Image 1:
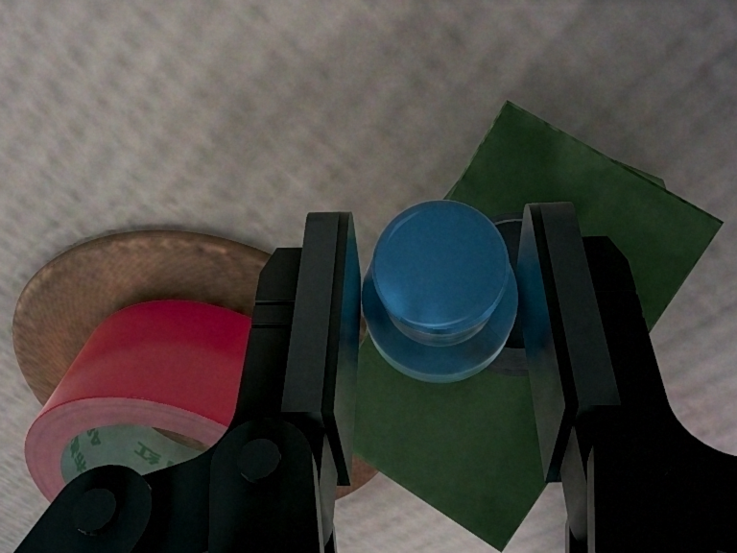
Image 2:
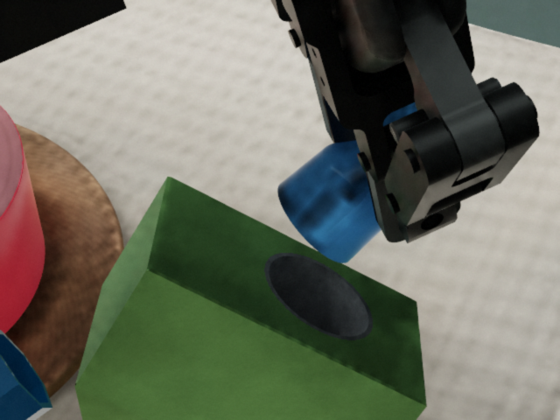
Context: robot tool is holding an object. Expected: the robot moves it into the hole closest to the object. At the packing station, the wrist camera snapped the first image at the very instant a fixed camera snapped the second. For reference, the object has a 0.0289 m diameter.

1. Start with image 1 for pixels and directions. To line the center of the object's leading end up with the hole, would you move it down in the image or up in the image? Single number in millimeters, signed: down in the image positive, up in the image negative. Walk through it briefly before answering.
Leading end at x=438, y=309, hole at x=517, y=294
Gap along the axis ≈ 13.1 mm
Pushed straight in, it lands at x=445, y=302
Its miss has a component of 9.4 px down in the image
Scale that way ≈ 4.66 px/mm
Offset = 9.4 / 4.66 = 2.0 mm
Answer: -2.0

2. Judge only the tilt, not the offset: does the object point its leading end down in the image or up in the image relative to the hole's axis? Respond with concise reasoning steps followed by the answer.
Leading end at x=438, y=309
30 mm back along its center line: x=439, y=284
If it were straight, that would be at x=418, y=329
The difference has a component of 44.9 px up in the image
At about 6.34 px/mm, that's 44.9 / 6.34 = 7.1 mm
Its back end leans asin(7.1 / 30) = 14° that way, so its leading end points down in the image
Answer: Down

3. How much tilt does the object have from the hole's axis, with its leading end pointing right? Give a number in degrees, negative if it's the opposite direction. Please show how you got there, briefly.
Leading end at x=438, y=309
30 mm back along its center line: x=439, y=284
If it were straight, that would be at x=418, y=329
The difference has a component of 20.1 px right
At about 6.34 px/mm, that's 20.1 / 6.34 = 3.2 mm
Its back end leans asin(3.2 / 30) = 6° that way, so its leading end points left
Answer: -6

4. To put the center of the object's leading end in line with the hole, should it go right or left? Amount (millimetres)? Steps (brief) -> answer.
Leading end at x=438, y=309, hole at x=517, y=294
Gap along the axis ≈ 13.1 mm
Pushed straight in, it lands at x=445, y=302
Its miss has a component of 72.5 px left
Scale that way ≈ 4.73 px/mm
Offset = 72.5 / 4.73 = 15.3 mm
Answer: 15.3 mm right
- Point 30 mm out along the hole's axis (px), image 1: x=517, y=310
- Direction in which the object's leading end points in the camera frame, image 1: [0.09, 0.17, 0.98]
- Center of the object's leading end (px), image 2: x=313, y=222
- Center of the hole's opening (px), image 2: x=319, y=295
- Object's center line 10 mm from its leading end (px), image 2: x=339, y=200
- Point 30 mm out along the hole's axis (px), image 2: x=376, y=214
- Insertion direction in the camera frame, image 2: [-0.49, 0.75, 0.44]
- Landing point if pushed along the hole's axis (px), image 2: x=290, y=257

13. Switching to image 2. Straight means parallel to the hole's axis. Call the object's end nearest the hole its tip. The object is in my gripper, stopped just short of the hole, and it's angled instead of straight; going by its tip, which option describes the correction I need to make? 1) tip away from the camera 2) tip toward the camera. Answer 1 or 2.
1

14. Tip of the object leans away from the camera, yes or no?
No
